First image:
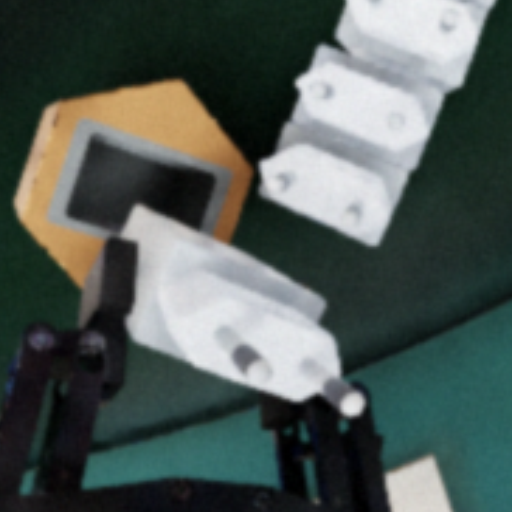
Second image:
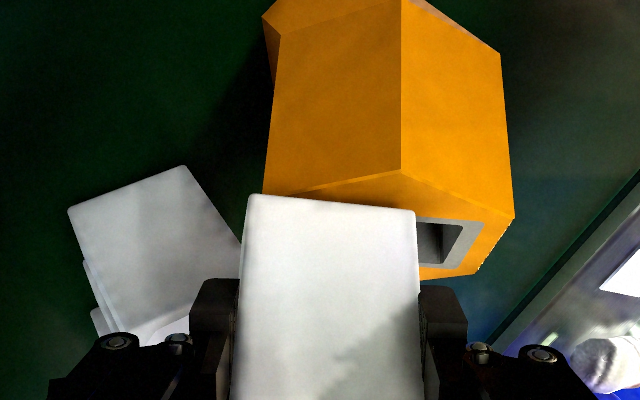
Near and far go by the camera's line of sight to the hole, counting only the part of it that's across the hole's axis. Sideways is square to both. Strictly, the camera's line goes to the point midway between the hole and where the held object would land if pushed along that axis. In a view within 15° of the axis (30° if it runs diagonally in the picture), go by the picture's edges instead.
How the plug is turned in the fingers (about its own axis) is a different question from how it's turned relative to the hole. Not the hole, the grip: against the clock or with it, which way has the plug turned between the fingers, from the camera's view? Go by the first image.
with
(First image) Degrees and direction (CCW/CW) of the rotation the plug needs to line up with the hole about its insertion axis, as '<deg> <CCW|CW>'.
7 CCW
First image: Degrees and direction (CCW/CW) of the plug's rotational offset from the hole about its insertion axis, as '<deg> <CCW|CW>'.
7 CW
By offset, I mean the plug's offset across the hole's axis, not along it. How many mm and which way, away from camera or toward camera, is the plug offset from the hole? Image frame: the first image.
17.1 mm away from the camera.
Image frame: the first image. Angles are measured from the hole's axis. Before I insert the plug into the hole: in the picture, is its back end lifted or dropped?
Dropped
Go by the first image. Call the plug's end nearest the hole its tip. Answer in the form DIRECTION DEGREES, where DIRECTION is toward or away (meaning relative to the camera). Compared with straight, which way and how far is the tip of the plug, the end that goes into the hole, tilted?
away 2
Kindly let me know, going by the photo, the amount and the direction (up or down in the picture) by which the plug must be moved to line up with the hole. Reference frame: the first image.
Up, 12.8 mm
